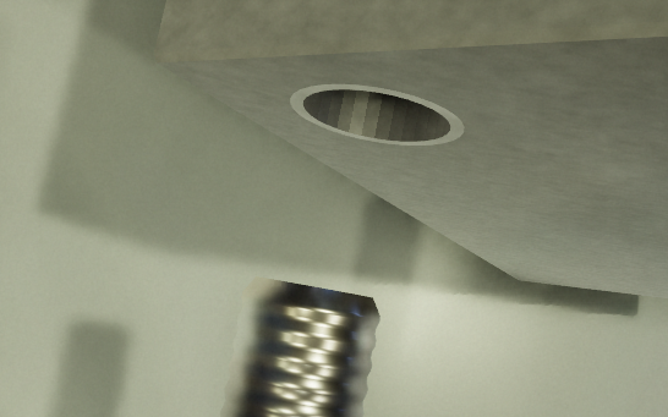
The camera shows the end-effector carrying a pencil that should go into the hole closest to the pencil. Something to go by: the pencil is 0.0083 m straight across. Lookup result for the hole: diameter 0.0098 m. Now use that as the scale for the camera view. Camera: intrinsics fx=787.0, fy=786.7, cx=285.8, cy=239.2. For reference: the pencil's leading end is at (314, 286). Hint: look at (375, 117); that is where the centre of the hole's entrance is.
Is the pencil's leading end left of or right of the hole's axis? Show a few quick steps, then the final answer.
Leading end at (314, 286), hole at (375, 117)
Gap along the axis ≈ 12.2 mm
Pushed straight in, it lands at (353, 93)
Its miss has a component of 27.1 px left
Scale that way ≈ 15.67 px/mm
Offset = 27.1 / 15.67 = 1.7 mm
=> Left

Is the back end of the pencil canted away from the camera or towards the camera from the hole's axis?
Away

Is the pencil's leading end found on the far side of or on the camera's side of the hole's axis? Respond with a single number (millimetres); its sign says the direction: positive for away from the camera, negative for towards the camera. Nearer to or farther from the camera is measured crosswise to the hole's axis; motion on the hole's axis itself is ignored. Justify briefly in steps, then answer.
Leading end at (314, 286), hole at (375, 117)
Gap along the axis ≈ 12.2 mm
Pushed straight in, it lands at (353, 93)
Its miss has a component of 20.0 px towards the camera
Scale that way ≈ 4.96 px/mm
Offset = 20.0 / 4.96 = 4.0 mm
=> -4.0
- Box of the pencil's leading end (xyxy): [245, 274, 383, 299]
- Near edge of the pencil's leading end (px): (313, 286)
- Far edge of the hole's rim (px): (370, 137)
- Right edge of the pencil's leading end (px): (383, 299)
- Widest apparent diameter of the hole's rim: 149 px
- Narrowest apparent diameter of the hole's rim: 45 px
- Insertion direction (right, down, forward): [0.20, -0.97, 0.13]
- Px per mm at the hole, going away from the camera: 4.6
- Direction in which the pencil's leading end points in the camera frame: [0.18, -0.98, 0.06]
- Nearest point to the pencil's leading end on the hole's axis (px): (340, 297)
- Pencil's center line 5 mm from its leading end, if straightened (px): (297, 370)
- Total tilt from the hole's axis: 4°
